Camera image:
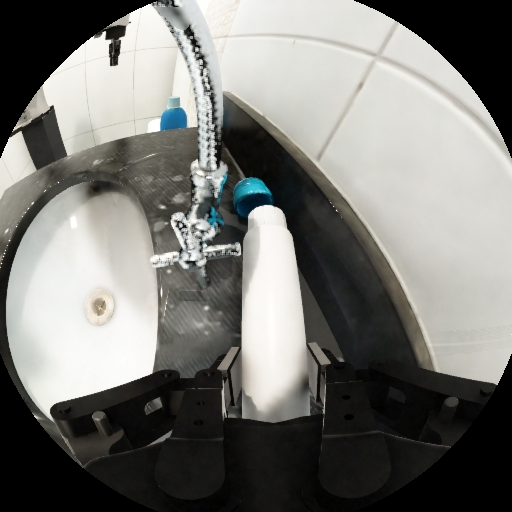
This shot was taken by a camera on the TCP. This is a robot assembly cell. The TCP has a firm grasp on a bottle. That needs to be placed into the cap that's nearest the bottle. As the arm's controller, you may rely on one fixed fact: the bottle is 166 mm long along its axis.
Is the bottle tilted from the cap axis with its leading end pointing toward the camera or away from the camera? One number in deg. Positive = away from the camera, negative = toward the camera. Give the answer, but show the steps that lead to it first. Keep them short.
If it were straight, the bottle would be seen about 54° from end-on
It's seen about 46° from end-on
Its tail end leans 54 - 46 = 8° toward the camera, so its leading end points away from the camera
=> 8

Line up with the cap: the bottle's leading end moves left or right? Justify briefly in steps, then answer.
Leading end at (266, 218), cap at (254, 206)
Gap along the axis ≈ 21.0 mm
Pushed straight in, it lands at (260, 202)
Its miss has a component of 6.7 px right
Scale that way ≈ 1.03 px/mm
Offset = 6.7 / 1.03 = 6.5 mm
=> left

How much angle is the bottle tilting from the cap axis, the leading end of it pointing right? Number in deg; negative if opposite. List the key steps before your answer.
Leading end at (266, 218)
50 mm back along its center line: (269, 267)
If it were straight, that would be at (283, 268)
The difference has a component of 12.7 px left
At about 1.32 px/mm, that's 12.7 / 1.32 = 9.6 mm
Its tail end leans asin(9.6 / 50) = 11° that way, so its leading end points right
=> 11

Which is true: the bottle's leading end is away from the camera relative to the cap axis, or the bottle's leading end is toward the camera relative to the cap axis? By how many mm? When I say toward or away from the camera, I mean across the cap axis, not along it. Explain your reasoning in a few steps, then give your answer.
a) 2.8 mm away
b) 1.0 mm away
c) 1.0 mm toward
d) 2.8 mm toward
Leading end at (266, 218), cap at (254, 206)
Gap along the axis ≈ 21.0 mm
Pushed straight in, it lands at (260, 202)
Its miss has a component of 1.9 px toward the camera
Scale that way ≈ 0.67 px/mm
Offset = 1.9 / 0.67 = 2.8 mm
=> d

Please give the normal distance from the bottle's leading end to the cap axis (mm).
7.1 mm
